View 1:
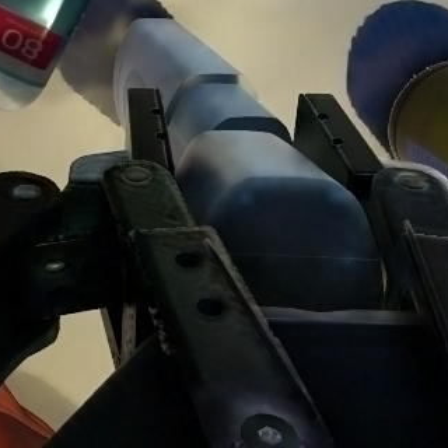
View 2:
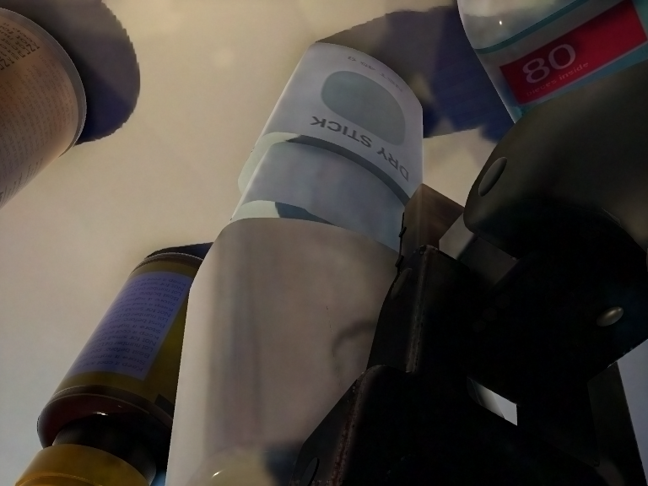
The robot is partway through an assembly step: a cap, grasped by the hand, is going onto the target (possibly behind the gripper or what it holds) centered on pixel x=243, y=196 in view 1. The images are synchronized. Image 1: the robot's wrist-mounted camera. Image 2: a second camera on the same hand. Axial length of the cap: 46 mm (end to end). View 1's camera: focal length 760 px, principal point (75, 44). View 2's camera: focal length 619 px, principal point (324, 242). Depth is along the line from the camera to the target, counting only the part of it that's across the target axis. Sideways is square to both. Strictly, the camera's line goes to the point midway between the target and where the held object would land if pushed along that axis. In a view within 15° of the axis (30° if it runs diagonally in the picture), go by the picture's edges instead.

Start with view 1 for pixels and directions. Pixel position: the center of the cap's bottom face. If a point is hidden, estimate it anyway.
(233, 236)
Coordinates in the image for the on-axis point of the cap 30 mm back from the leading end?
(265, 290)
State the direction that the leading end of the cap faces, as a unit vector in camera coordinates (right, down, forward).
[0.03, -0.05, 1.00]
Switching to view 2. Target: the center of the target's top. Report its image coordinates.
(314, 270)
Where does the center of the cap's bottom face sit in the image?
(326, 306)
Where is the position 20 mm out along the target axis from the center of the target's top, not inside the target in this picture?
(298, 337)
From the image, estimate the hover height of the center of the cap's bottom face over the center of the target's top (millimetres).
20.4 mm
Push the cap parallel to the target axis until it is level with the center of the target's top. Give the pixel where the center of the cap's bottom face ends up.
(339, 240)
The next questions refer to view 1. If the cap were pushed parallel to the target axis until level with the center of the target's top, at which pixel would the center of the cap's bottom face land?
(205, 194)
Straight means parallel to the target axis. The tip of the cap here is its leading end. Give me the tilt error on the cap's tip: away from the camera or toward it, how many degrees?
Away from the camera, 14°
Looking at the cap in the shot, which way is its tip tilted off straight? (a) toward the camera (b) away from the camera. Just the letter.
b
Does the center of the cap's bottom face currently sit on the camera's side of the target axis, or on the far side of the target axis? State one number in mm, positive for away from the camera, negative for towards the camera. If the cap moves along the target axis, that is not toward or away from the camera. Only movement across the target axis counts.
-6.3
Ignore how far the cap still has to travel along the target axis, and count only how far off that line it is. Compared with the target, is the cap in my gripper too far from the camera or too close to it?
It's too close to the camera.
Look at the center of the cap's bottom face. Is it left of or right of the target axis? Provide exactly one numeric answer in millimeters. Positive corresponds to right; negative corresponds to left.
-7.2
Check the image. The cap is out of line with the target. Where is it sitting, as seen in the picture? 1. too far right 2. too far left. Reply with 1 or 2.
2
